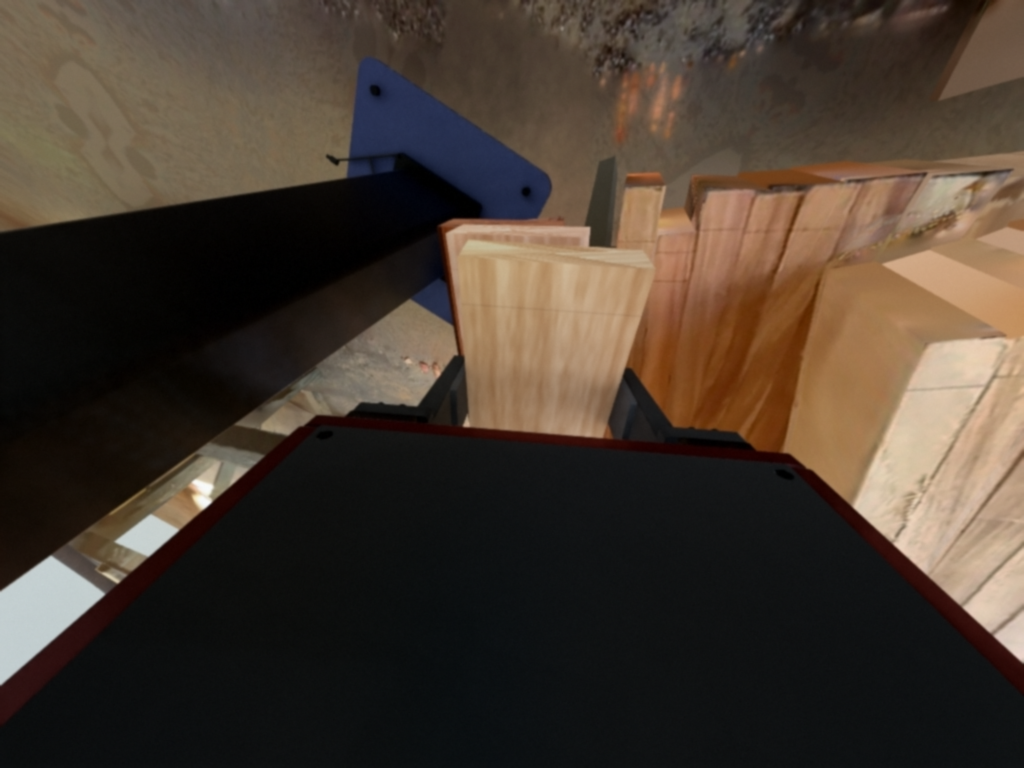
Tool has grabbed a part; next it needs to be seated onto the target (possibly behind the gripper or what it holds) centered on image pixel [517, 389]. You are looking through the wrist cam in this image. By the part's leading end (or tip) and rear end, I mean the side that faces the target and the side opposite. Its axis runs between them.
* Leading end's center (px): (535, 411)
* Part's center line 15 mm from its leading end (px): (535, 429)
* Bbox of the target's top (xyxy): [445, 232, 584, 490]
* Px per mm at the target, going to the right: 1.5
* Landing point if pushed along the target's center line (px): (544, 390)
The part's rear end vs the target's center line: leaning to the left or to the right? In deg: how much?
Right, 13 degrees
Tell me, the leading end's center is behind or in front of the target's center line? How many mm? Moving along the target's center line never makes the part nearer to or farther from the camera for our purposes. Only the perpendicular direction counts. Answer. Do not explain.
In front, 9.2 mm
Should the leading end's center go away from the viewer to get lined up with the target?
Yes
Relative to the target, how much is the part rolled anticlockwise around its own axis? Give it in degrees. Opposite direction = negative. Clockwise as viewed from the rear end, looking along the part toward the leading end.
-5
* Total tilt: 13 degrees
